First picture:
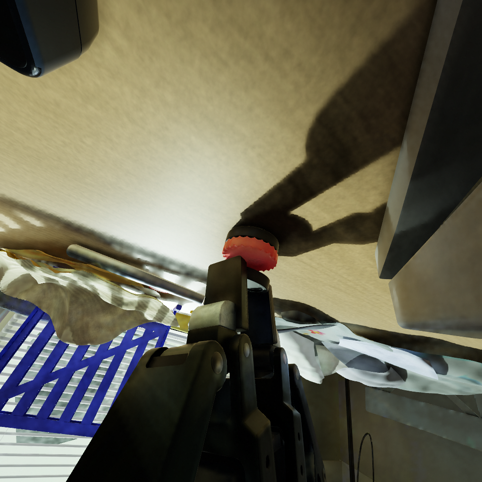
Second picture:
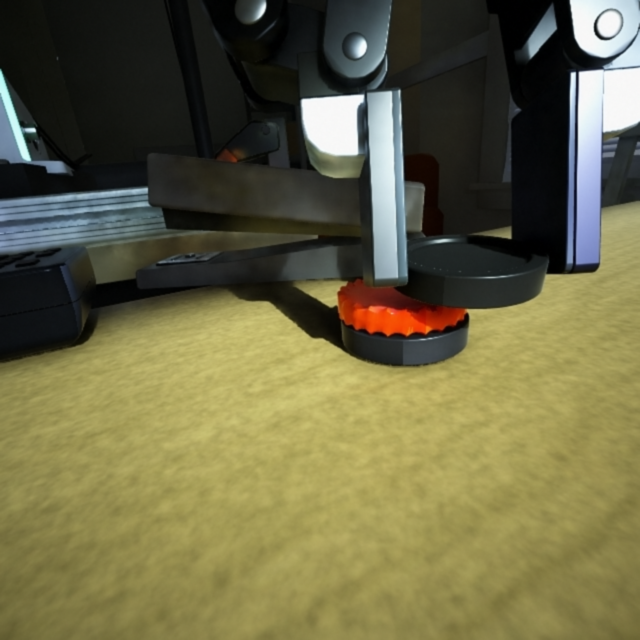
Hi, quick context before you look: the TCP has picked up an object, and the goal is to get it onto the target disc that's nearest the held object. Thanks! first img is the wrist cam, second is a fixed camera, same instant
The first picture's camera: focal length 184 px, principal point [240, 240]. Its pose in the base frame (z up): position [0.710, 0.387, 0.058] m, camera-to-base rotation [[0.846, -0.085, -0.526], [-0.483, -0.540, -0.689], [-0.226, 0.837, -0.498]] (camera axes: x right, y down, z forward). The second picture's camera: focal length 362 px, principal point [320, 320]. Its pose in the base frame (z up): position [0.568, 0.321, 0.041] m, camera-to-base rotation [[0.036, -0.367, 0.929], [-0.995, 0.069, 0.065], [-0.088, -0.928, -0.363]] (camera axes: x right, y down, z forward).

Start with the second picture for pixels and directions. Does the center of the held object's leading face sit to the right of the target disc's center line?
yes

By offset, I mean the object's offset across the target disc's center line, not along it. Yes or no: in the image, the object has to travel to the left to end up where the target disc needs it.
Yes

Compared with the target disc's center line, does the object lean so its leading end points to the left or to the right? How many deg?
left, 2 degrees

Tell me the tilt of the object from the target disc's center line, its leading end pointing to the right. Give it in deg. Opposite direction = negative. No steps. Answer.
-2

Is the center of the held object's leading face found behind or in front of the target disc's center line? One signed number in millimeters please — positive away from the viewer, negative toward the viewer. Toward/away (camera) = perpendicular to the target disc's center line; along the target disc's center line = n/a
-5

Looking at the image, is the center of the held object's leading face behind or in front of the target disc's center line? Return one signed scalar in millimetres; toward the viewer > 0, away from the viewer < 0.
+5

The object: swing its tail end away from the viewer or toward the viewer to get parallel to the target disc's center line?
away

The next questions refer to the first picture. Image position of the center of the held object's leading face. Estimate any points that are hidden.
[245, 274]

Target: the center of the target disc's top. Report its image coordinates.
[248, 260]

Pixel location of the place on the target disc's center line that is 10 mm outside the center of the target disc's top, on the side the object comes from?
[244, 276]

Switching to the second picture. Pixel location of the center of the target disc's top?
[400, 287]

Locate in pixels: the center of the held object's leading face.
[461, 280]

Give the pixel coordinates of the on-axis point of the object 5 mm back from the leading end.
[463, 258]

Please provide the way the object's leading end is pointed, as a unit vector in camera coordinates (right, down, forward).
[0.07, 0.89, 0.44]

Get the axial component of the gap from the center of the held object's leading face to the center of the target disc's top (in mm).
3 mm

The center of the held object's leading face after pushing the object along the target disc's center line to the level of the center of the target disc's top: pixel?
[460, 294]

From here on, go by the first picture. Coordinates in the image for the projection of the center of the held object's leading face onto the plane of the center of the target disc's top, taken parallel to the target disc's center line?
[246, 269]
